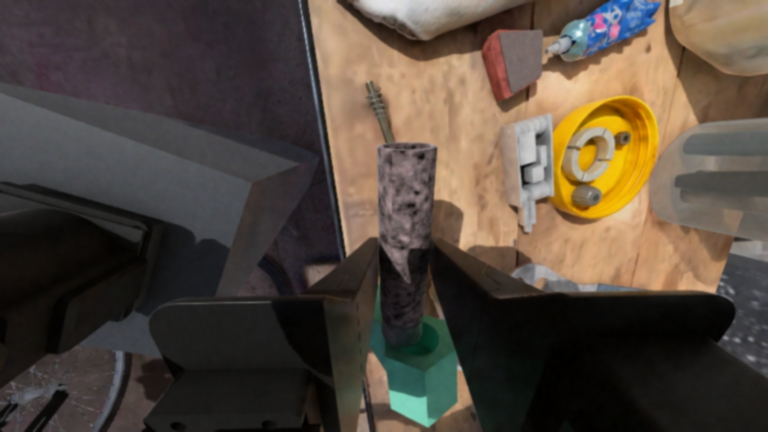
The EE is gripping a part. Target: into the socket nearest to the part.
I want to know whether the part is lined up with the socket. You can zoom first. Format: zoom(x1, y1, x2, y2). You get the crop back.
zoom(300, 170, 540, 410)
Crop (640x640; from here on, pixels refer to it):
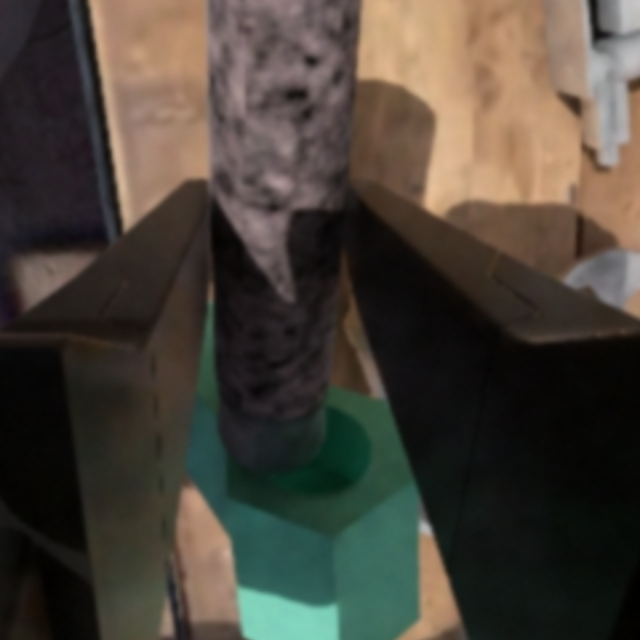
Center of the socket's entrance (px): (312, 445)
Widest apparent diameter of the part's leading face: 108 px
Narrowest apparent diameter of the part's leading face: 91 px
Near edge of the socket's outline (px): (319, 495)
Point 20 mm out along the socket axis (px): (306, 363)
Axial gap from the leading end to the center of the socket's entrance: 2 mm
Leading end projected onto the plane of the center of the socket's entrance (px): (271, 436)
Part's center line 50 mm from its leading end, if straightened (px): (249, 210)
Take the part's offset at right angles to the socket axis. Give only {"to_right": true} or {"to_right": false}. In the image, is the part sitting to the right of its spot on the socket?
{"to_right": false}
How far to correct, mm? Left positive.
-8 mm
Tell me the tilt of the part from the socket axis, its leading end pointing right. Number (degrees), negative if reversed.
-5
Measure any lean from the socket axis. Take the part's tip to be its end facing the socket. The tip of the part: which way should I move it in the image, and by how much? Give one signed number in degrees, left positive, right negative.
-5°
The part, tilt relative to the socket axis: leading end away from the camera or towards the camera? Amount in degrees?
Away, 7°
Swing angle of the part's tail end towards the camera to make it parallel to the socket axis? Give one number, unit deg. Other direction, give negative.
-7
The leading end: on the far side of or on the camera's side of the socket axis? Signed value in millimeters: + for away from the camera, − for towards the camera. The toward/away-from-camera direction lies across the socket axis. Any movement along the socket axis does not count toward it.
3
